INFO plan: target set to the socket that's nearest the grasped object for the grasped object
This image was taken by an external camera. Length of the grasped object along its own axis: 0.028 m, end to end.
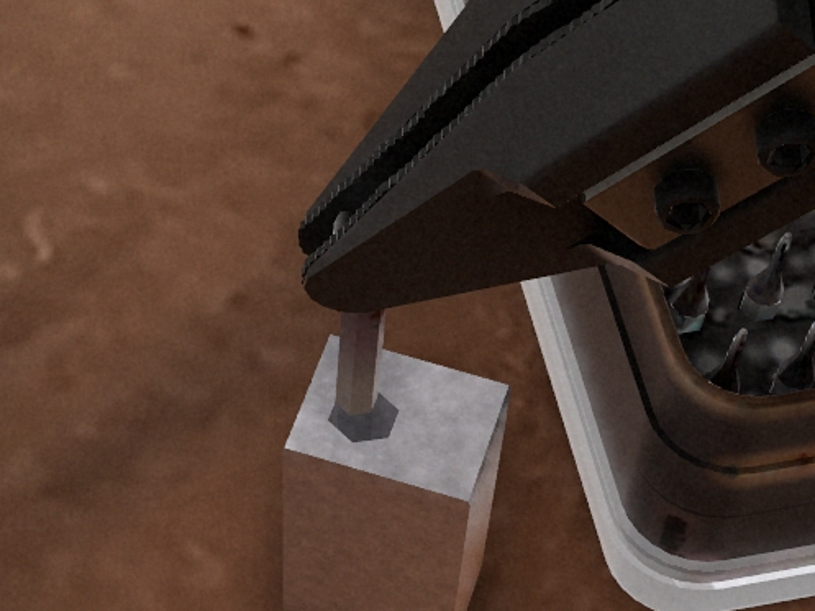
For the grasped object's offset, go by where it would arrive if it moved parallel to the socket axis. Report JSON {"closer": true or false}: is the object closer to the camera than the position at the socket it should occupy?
{"closer": true}

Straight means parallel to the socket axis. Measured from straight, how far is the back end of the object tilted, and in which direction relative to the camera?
2.0°, away from the camera

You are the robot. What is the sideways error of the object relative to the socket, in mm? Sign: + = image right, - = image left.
-0.9 mm
